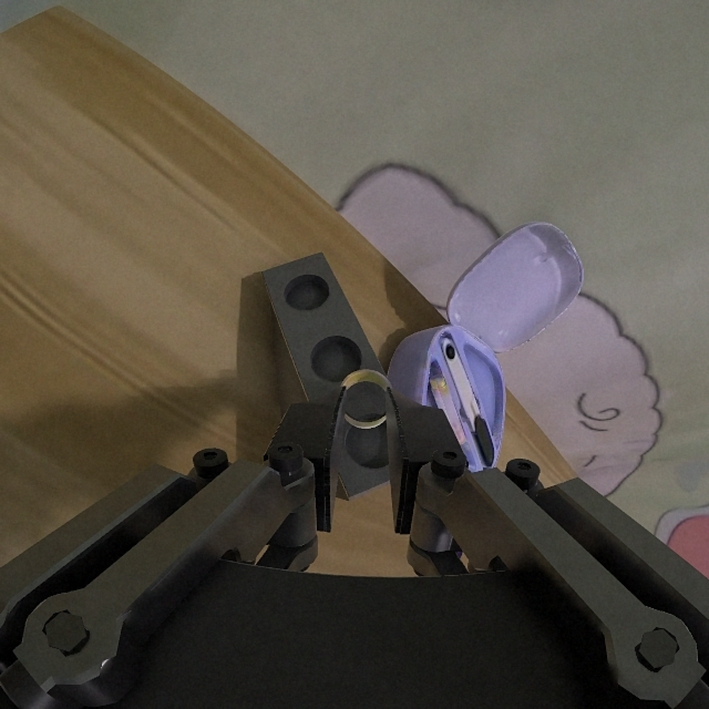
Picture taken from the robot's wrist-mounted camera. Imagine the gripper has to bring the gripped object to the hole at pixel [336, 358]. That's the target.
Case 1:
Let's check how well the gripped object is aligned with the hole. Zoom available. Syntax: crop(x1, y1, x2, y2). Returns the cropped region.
crop(190, 230, 490, 530)
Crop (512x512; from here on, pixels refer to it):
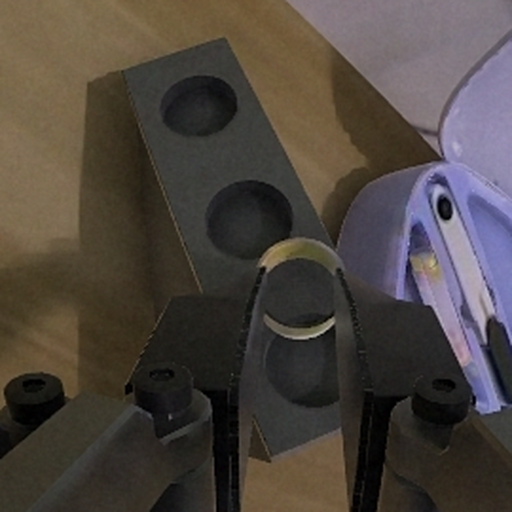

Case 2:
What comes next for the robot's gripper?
Tilt the gripped object's rear end 4 degrees further from the camera, pivoting on its leading end. Move the gripped object 12.0 mm to the left and 28.0 mm further from the camera. Then guide it straight in.
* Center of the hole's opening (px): (249, 218)
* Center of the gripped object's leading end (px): (299, 296)
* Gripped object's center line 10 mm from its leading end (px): (300, 283)
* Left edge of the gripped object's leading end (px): (255, 296)
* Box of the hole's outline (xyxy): [205, 180, 293, 259]
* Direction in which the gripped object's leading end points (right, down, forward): [0.01, 0.39, 0.92]
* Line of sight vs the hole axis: 27 degrees
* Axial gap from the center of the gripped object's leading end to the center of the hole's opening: 16.5 mm
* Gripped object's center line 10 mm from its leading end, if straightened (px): (301, 279)
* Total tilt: 5 degrees
